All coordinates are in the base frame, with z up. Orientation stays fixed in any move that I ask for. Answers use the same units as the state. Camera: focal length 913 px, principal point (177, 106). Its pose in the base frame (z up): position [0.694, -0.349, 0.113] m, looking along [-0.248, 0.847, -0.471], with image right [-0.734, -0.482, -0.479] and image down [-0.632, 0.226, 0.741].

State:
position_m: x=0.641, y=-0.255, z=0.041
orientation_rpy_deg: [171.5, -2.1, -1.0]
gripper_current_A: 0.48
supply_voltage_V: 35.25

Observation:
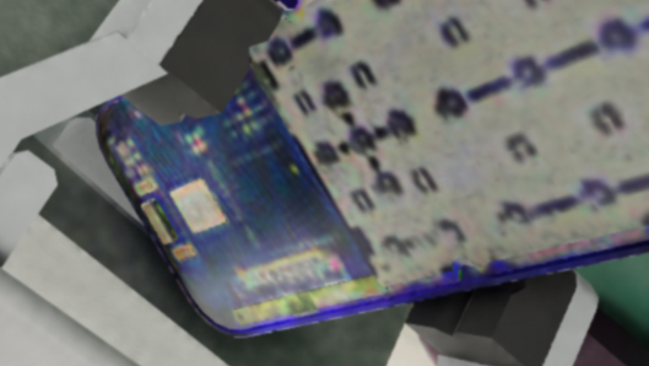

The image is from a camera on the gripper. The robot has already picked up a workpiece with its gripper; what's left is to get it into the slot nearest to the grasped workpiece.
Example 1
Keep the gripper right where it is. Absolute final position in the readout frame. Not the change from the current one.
x=0.641, y=-0.255, z=0.041
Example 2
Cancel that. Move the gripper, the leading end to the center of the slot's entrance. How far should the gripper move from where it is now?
x=0.000, y=0.002, z=-0.003
